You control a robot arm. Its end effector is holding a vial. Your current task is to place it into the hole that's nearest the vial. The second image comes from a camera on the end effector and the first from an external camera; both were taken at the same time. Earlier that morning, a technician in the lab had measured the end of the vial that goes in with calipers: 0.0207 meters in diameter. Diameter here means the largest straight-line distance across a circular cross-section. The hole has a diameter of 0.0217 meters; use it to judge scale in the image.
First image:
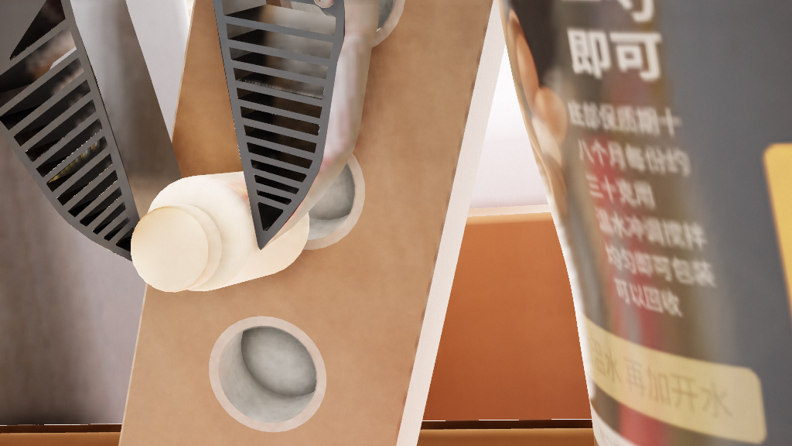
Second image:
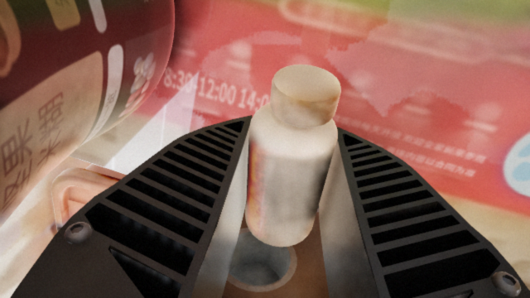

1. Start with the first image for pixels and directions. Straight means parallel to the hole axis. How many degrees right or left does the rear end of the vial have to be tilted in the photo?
2° right.
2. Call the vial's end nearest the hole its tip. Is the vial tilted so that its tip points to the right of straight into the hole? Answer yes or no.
yes
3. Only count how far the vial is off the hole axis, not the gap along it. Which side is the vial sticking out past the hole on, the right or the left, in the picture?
left
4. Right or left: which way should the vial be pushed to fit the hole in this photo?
It should be pushed to the right.
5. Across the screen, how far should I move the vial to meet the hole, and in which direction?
4 mm to the right
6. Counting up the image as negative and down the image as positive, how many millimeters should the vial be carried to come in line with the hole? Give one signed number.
-4 mm
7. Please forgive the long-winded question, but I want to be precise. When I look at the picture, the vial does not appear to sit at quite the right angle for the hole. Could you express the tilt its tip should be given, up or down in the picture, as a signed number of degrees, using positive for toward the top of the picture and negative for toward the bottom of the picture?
+11°
